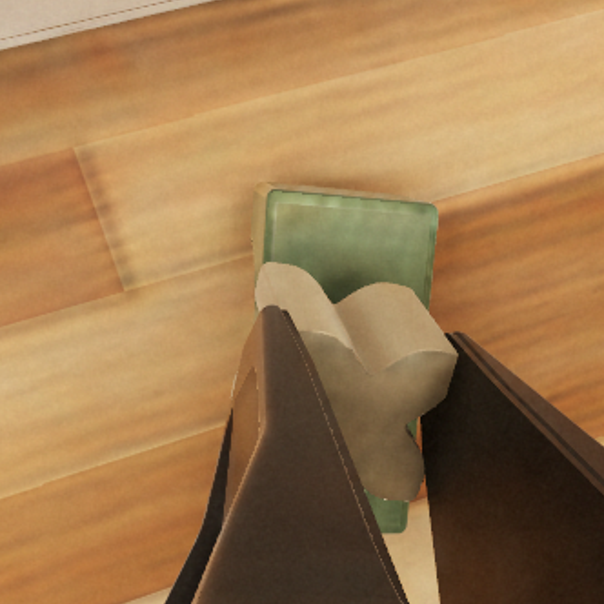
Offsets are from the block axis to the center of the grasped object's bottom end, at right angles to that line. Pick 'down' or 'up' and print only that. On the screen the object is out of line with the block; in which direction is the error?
up
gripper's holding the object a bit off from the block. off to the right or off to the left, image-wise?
to the left
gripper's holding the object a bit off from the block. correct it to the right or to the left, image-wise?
to the right
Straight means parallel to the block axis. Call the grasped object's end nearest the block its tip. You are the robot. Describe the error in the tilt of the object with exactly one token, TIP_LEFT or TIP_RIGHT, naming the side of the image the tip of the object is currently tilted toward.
TIP_LEFT
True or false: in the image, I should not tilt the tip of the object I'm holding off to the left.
True
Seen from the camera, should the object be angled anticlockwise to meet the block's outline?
Yes
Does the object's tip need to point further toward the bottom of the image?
Yes
